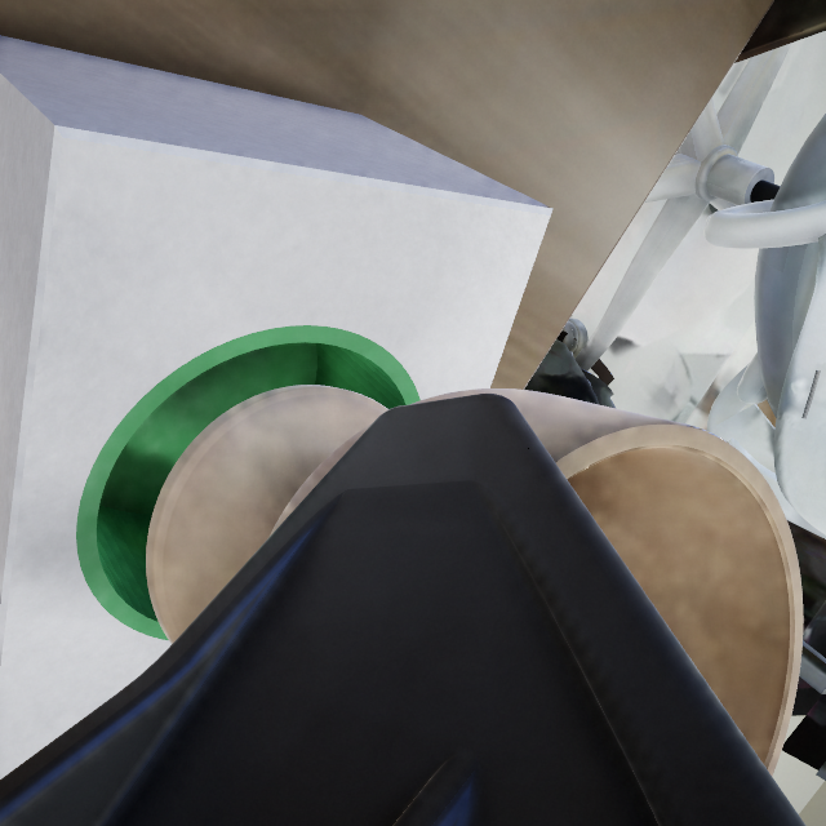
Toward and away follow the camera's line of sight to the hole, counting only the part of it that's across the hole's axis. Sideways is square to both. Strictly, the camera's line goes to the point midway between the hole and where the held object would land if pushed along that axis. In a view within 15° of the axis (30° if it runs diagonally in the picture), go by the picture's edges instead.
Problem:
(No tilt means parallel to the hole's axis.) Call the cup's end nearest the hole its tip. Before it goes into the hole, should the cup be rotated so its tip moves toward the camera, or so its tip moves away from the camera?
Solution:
It should be rotated so its tip moves toward the camera.
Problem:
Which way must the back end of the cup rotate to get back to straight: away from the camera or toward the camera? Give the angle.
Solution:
Away from the camera, 19°
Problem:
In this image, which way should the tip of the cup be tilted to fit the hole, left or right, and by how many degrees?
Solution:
Right, 12 degrees
